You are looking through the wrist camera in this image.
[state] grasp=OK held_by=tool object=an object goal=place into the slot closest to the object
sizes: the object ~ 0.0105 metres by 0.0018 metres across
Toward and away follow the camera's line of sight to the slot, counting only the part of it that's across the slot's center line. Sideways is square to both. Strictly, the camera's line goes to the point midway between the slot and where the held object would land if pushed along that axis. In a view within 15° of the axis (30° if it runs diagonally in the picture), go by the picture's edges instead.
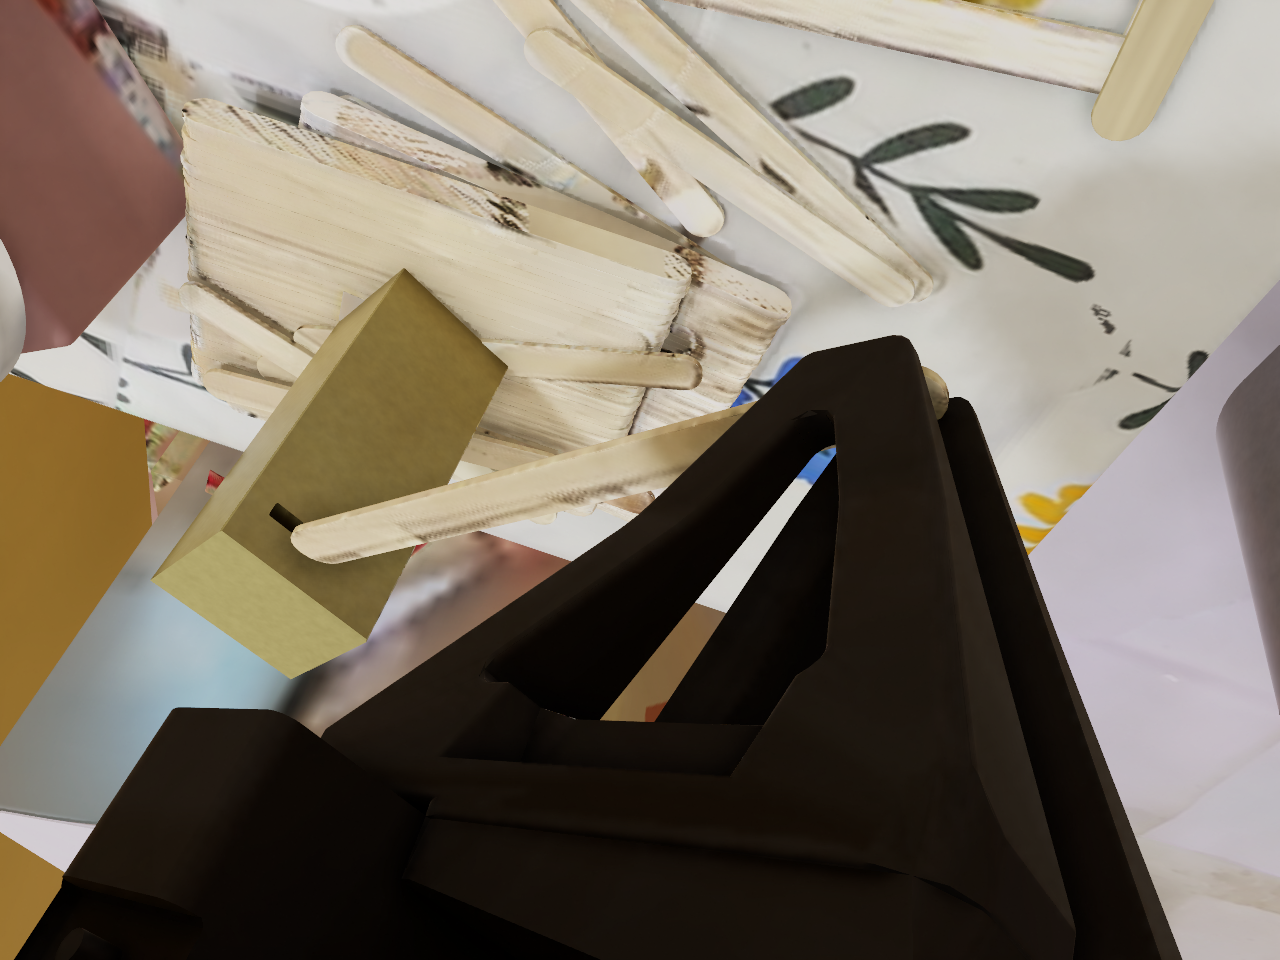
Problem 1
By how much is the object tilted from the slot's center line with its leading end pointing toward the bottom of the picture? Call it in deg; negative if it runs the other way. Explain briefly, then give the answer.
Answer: Leading end at (302, 548)
50 mm back along its center line: (504, 497)
If it were straight, that would be at (470, 443)
The difference has a component of 64.2 px toward the bottom of the picture
At about 6.41 px/mm, that's 64.2 / 6.41 = 10.0 mm
Its rear end leans asin(10.0 / 50) = 12° that way, so its leading end points toward the top of the picture
Answer: -12

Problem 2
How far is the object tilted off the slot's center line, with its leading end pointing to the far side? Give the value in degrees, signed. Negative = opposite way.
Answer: -1

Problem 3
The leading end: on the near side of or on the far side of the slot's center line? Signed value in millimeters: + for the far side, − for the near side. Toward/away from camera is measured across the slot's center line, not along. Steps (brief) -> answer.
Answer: Leading end at (302, 548), slot at (297, 527)
Gap along the axis ≈ 11.5 mm
Pushed straight in, it lands at (270, 568)
Its miss has a component of 45.6 px to the near side
Scale that way ≈ 4.4 px/mm
Offset = 45.6 / 4.4 = 10.4 mm
Answer: -10.4

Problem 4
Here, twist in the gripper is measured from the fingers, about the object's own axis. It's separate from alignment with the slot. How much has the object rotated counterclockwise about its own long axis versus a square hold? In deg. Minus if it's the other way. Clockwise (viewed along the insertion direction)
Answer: 4

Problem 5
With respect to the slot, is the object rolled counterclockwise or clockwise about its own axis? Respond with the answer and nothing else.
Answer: Counterclockwise

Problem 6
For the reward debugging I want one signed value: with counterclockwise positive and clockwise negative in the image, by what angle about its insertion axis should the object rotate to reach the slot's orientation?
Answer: -8°

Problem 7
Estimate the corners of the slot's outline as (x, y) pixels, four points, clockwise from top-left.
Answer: (276, 502), (325, 540), (318, 553), (268, 514)

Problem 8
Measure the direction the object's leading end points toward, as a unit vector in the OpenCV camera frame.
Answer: [-0.81, 0.20, 0.55]

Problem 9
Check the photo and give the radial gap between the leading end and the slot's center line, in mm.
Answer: 11.0
